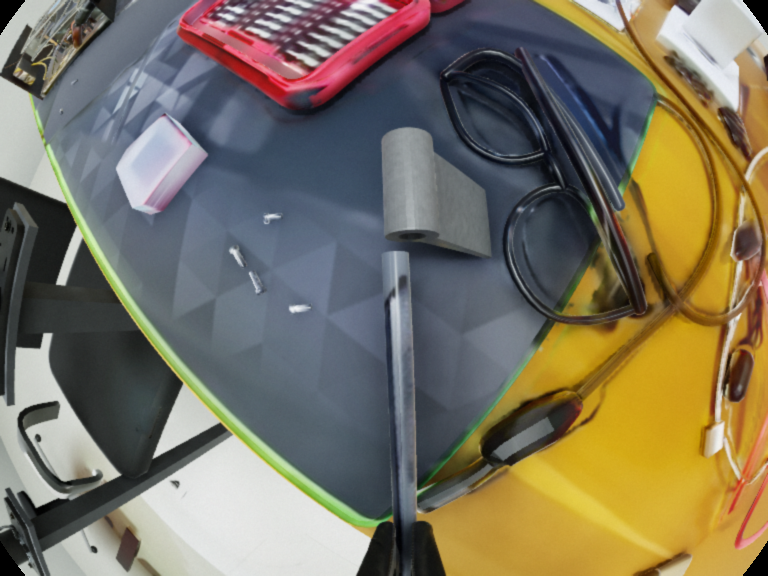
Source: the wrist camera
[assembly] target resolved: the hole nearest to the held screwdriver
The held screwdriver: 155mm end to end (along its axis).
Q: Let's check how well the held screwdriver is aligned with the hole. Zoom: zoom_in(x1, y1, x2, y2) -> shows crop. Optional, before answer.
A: zoom_in(300, 190, 470, 360)
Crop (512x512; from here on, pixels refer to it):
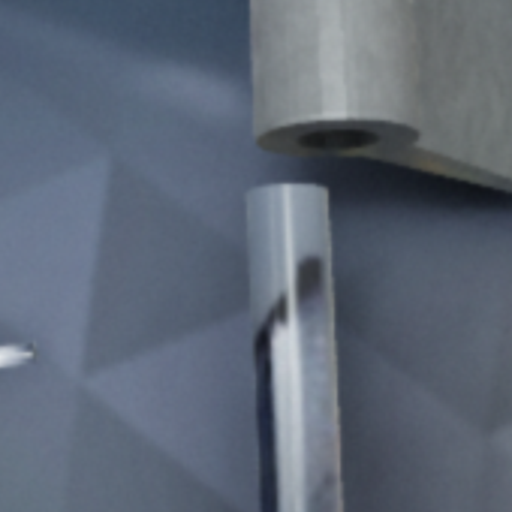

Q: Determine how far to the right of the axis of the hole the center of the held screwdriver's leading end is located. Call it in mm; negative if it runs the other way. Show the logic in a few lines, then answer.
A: Leading end at x=286, y=191, hole at x=338, y=139
Gap along the axis ≈ 5.4 mm
Pushed straight in, it lands at x=284, y=131
Its miss has a component of 53.5 px to the left
Scale that way ≈ 11.02 px/mm
Offset = 53.5 / 11.02 = 4.9 mm
So: -4.9

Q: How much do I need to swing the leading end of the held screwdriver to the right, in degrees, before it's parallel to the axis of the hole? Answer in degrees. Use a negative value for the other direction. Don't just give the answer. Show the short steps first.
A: Leading end at x=286, y=191
20 mm back along its center line: x=297, y=420
If it were straight, that would be at x=293, y=420
The difference has a component of 3.6 px to the right
At about 11.58 px/mm, that's 3.6 / 11.58 = 0.3 mm
Its back end leans asin(0.3 / 20) = 1° that way, so its leading end points to the left
So: 1

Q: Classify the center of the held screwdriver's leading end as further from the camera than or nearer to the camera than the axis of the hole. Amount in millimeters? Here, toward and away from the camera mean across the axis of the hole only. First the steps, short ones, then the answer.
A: Leading end at x=286, y=191, hole at x=338, y=139
Gap along the axis ≈ 5.4 mm
Pushed straight in, it lands at x=284, y=131
Its miss has a component of 10.4 px nearer to the camera
Scale that way ≈ 2.59 px/mm
Offset = 10.4 / 2.59 = 4.0 mm
So: 4.0 mm nearer
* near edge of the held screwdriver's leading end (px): x=284, y=183
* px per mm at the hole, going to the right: 10.8
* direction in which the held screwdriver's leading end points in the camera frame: [-0.04, -1.00, 0.08]
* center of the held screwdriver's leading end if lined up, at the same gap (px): x=340, y=197
